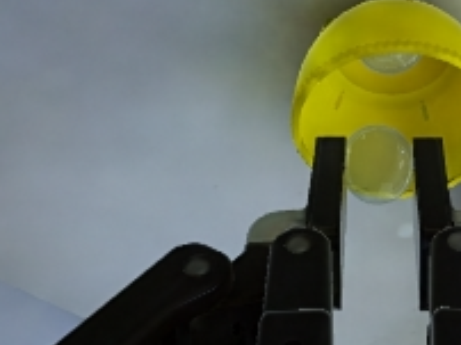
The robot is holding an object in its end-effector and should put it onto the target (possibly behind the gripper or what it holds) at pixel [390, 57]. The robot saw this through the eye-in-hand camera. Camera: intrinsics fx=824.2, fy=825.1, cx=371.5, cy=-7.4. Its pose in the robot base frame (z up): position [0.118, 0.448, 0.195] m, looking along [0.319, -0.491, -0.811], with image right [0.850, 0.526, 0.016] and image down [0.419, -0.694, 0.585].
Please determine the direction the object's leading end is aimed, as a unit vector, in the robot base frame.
[0.24, -0.37, -0.90]

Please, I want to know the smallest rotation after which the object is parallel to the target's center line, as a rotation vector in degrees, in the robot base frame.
[22, 14, 0]

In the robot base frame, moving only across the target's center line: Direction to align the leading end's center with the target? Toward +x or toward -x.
+x

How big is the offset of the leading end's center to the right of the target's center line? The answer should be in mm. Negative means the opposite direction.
-4.8

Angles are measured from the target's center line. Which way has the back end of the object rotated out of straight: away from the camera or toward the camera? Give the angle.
Toward the camera, 26°

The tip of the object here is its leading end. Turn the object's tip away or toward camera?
toward

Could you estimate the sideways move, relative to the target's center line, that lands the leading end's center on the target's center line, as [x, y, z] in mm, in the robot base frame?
[5.1, 1.1, 0.0]

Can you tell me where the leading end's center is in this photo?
[376, 161]

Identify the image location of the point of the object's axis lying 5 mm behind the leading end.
[377, 168]

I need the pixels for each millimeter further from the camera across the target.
2.6

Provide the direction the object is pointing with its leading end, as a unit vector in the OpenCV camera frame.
[-0.01, -0.17, 0.99]

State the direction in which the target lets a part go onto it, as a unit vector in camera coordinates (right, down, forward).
[-0.02, -0.59, 0.81]

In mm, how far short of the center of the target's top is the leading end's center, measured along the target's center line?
42.0 mm

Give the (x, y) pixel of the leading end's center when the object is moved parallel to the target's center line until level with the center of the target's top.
[373, 53]

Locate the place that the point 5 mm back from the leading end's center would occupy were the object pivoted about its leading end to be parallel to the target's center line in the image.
[377, 176]

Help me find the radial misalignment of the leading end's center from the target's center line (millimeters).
5.2 mm
